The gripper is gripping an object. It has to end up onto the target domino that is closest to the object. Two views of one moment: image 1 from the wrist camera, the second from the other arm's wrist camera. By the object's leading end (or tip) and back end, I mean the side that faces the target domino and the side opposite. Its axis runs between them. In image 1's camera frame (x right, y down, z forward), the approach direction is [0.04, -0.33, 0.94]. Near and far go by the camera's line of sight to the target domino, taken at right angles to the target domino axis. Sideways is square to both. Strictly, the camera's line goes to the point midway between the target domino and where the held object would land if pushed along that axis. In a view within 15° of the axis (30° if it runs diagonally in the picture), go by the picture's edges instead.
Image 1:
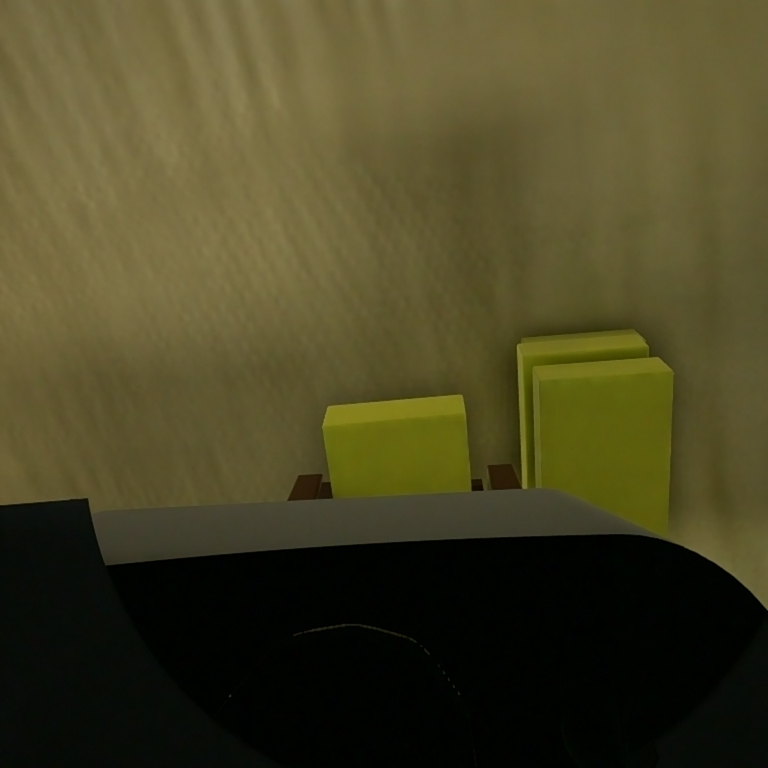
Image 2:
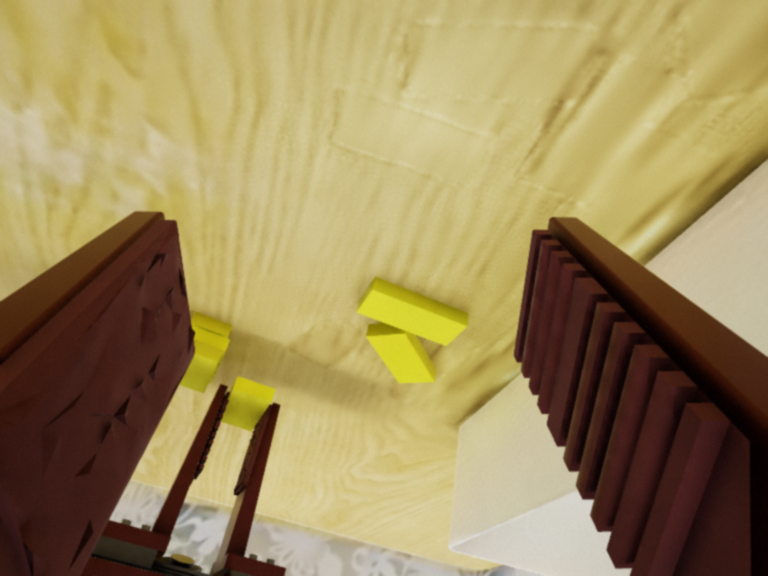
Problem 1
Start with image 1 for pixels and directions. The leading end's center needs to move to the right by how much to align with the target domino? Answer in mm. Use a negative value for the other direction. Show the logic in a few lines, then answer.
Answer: Leading end at (409, 530), target domino at (605, 508)
Gap along the axis ≈ 3.9 mm
Pushed straight on, it lands at (409, 518)
Its miss has a component of 193.0 px to the left
Scale that way ≈ 6.21 px/mm
Offset = 193.0 / 6.21 = 31.1 mm
Answer: 31.1
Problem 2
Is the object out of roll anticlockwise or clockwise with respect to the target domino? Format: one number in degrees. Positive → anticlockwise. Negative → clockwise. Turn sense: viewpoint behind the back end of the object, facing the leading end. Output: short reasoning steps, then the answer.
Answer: Across its leading end, its midline runs from (346, 535) to (472, 526)
Matched to the target domino, that would run from (346, 534) to (472, 526)
So it's rolled about 1° anticlockwise
Answer: 1
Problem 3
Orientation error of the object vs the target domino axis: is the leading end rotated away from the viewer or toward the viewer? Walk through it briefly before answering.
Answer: If it were straight, the object would be seen about 30° from end-on
It's seen about 32° from end-on
Its back end leans 32 - 30 = 2° away from the viewer, so its leading end points toward the viewer
Answer: Toward
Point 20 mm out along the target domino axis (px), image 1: (641, 580)
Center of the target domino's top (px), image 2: (192, 372)
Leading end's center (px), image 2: (247, 399)
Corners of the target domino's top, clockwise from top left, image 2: (178, 347), (219, 362), (204, 393), (168, 381)
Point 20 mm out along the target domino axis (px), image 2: (176, 407)
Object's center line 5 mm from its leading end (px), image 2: (244, 407)
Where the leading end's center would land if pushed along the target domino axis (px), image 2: (249, 392)
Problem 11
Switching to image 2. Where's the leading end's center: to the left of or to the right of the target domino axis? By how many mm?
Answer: Right, 31.6 mm
